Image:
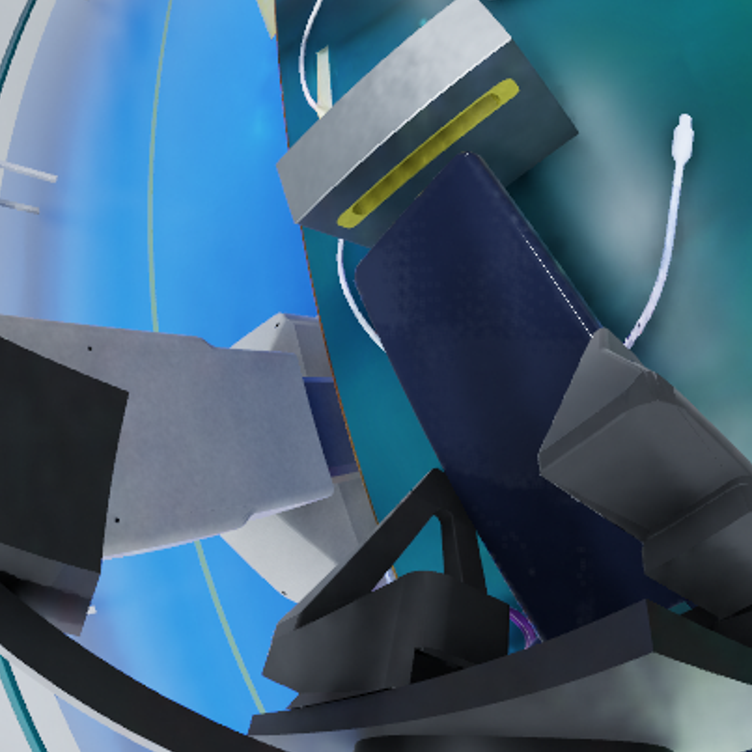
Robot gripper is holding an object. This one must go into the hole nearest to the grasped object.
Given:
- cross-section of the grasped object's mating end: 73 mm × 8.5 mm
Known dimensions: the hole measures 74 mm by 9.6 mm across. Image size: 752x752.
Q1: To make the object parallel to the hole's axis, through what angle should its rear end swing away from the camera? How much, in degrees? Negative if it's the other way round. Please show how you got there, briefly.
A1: Leading end at (408, 213)
50 mm back along its center line: (464, 314)
If it were straight, that would be at (463, 322)
The difference has a component of 5.2 px toward the camera
At about 0.99 px/mm, that's 5.2 / 0.99 = 5.3 mm
Its rear end leans asin(5.3 / 50) = 6° that way, so its leading end points away from the camera
=> +6
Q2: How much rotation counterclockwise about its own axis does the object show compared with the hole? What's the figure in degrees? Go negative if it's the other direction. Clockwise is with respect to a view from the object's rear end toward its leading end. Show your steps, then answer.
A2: Across its leading end, its midline runs from (358, 270) to (466, 150)
Matched to the hole, that would run from (351, 268) to (472, 155)
So it's rolled about 7° counterclockwise
=> +7
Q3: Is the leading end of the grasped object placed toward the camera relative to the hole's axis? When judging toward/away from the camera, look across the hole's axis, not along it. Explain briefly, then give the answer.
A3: Leading end at (408, 213), hole at (422, 156)
Gap along the axis ≈ 15.0 mm
Pushed straight in, it lands at (394, 186)
Its miss has a component of 13.3 px away from the camera
Scale that way ≈ 1.5 px/mm
Offset = 13.3 / 1.5 = 8.9 mm
=> No
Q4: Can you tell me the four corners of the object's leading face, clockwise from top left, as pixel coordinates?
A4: (459, 147), (472, 154), (365, 272), (351, 269)
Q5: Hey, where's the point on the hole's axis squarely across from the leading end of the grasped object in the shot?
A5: (437, 183)
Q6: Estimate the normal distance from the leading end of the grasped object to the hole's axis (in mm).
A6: 17.6 mm
